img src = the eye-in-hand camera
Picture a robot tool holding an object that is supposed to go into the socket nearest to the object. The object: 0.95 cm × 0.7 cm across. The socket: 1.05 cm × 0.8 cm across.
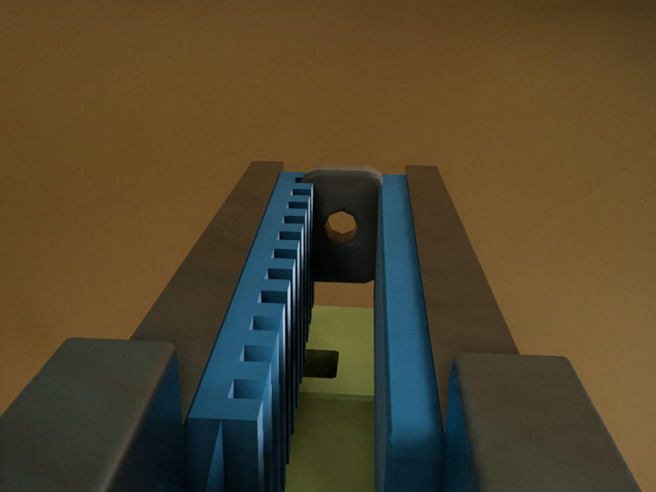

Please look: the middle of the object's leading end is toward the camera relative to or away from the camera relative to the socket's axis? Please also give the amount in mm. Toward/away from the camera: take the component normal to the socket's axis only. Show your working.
Leading end at [340, 276], socket at [293, 361]
Gap along the axis ≈ 10.7 mm
Pushed straight in, it lands at [337, 362]
Its miss has a component of 0.6 px away from the camera
Scale that way ≈ 3.49 px/mm
Offset = 0.6 / 3.49 = 0.2 mm
=> away, 0.2 mm
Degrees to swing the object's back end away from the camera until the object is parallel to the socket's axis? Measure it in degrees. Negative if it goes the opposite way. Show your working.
If it were straight, the object would be seen about 72° from end-on
It's seen about 76° from end-on
Its back end leans 76 - 72 = 4° away from the camera, so its leading end points toward the camera
=> -4
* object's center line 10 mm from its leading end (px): [342, 189]
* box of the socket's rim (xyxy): [243, 346, 339, 378]
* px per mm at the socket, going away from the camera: 3.5
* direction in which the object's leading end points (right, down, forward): [-0.02, 0.98, 0.20]
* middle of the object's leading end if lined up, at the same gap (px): [295, 275]
